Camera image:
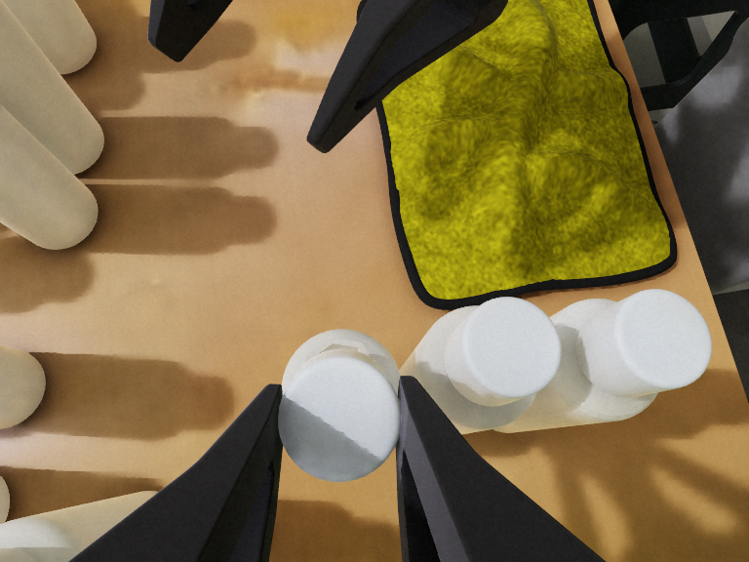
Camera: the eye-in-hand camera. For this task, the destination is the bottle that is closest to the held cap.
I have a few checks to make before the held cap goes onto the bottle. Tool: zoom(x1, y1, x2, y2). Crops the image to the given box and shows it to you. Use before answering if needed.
zoom(220, 300, 430, 510)
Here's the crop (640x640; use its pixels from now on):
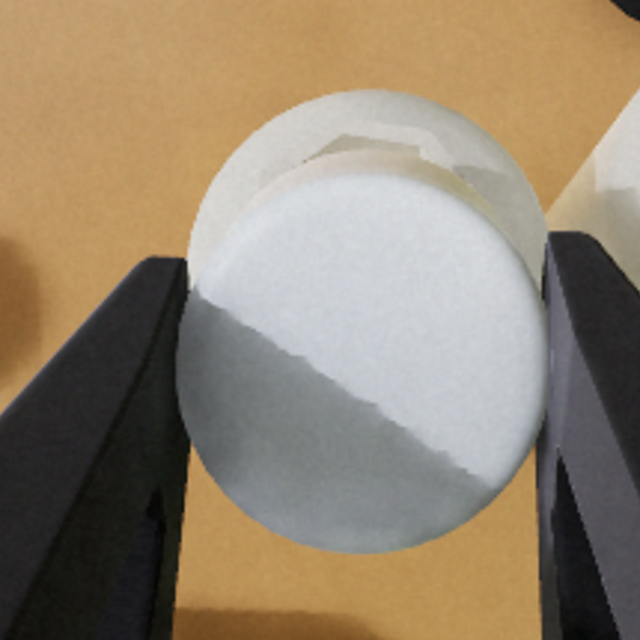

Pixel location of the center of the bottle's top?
(367, 234)

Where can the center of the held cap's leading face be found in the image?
(368, 309)

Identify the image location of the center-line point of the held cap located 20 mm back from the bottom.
(365, 357)

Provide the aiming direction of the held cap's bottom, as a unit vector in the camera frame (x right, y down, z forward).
[-0.05, 0.06, 1.00]

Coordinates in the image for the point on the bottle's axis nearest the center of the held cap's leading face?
(366, 230)

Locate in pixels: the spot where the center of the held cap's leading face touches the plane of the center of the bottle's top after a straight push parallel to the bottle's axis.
(368, 312)

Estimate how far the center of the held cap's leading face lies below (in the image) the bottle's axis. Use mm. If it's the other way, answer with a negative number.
6.2

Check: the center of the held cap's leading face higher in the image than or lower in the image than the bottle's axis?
Lower

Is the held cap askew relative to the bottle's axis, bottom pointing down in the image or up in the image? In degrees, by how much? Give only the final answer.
Up, 13 degrees

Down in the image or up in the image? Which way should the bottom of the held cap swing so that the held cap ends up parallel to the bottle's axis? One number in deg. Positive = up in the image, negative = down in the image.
-13
